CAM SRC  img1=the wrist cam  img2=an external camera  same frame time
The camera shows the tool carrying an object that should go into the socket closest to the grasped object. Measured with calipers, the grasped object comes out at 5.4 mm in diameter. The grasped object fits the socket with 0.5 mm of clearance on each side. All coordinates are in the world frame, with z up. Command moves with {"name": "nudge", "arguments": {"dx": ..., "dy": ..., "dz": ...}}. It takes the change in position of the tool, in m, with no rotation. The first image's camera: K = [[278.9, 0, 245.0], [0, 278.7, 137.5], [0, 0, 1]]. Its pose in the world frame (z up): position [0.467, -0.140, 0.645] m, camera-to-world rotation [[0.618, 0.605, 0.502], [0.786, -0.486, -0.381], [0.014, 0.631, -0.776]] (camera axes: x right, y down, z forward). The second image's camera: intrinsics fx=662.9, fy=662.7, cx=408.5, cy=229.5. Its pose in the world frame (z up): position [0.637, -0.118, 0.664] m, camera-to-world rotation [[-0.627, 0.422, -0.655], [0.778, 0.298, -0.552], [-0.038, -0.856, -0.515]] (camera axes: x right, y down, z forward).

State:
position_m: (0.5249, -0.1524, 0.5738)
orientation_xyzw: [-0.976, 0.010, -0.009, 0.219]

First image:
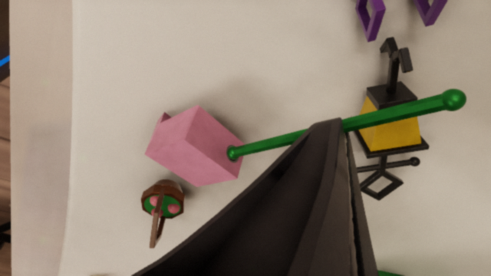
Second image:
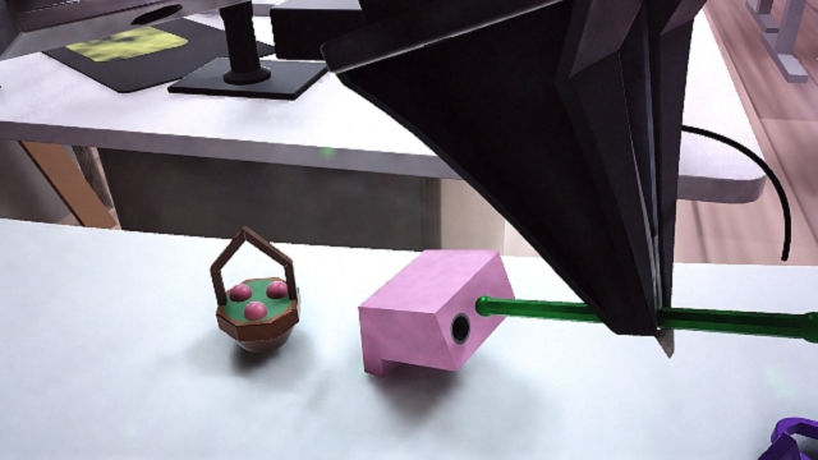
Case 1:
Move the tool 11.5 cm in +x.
{"name": "nudge", "arguments": {"dx": 0.1150, "dy": 0.0000, "dz": 0.0000}}
